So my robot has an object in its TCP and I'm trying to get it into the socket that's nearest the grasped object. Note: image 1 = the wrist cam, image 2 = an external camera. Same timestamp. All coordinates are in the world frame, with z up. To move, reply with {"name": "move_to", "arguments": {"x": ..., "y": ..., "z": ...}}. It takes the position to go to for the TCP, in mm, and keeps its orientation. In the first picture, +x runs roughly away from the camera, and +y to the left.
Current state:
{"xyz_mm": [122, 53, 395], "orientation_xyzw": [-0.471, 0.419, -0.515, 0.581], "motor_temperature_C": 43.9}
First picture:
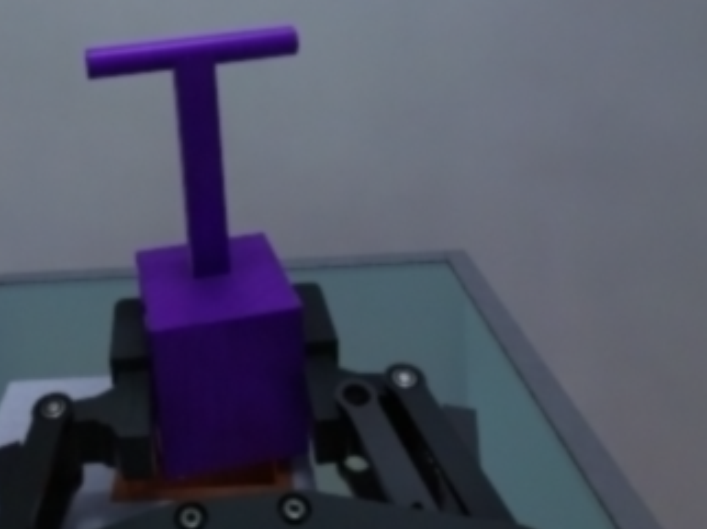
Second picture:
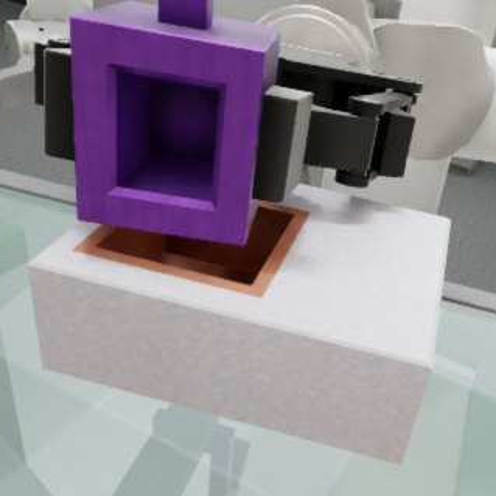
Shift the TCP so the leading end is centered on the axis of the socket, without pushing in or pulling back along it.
{"name": "move_to", "arguments": {"x": 121, "y": 58, "z": 395}}
